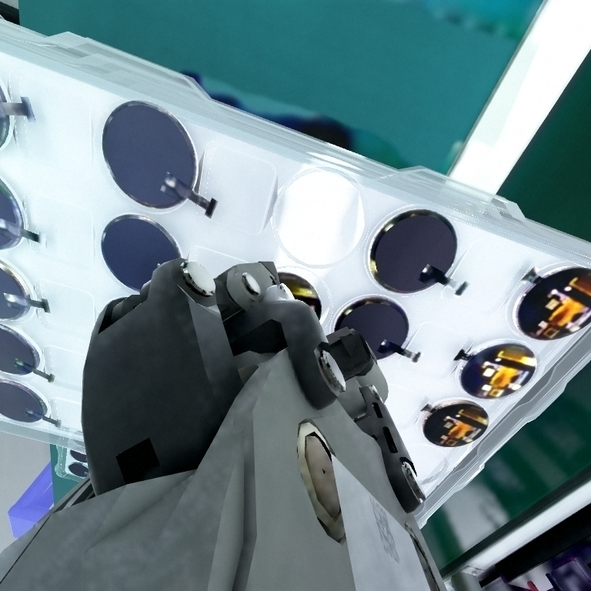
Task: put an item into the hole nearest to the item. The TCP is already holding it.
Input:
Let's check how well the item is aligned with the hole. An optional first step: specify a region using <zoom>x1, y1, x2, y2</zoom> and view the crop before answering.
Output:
<zoom>160, 210, 350, 400</zoom>
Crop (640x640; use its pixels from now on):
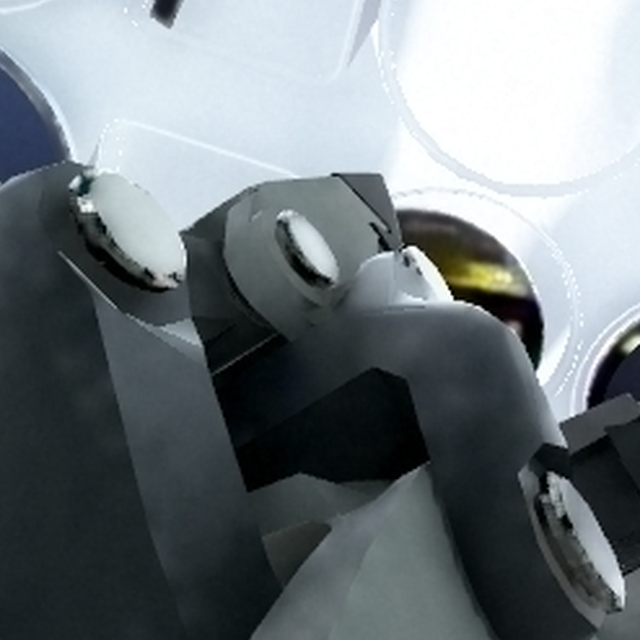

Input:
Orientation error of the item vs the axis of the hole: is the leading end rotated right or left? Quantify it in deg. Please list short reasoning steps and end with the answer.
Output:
Leading end at (409, 332)
10 mm back along its center line: (406, 359)
If it were straight, that would be at (402, 359)
The difference has a component of 3.6 px right
At about 6.31 px/mm, that's 3.6 / 6.31 = 0.6 mm
Its back end leans asin(0.6 / 10) = 3° that way, so its leading end points left
Answer: 3° left

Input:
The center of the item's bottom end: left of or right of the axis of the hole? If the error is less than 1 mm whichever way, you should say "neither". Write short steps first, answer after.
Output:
Leading end at (409, 332), hole at (439, 325)
Gap along the axis ≈ 5.7 mm
Pushed straight in, it lands at (412, 318)
Its miss has a component of 27.8 px left
Scale that way ≈ 5.63 px/mm
Offset = 27.8 / 5.63 = 4.9 mm
Answer: left

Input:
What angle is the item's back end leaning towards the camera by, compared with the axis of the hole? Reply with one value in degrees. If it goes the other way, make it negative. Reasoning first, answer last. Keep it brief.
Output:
Leading end at (409, 332)
10 mm back along its center line: (406, 359)
If it were straight, that would be at (402, 359)
The difference has a component of 1.2 px towards the camera
At about 5.58 px/mm, that's 1.2 / 5.58 = 0.2 mm
Its back end leans asin(0.2 / 10) = 1° that way, so its leading end points away from the camera
Answer: 1
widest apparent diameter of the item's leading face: 269 px
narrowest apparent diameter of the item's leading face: 243 px
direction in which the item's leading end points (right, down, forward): [-0.01, -0.37, 0.93]
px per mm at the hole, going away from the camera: 5.1
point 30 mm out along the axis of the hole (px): (425, 414)
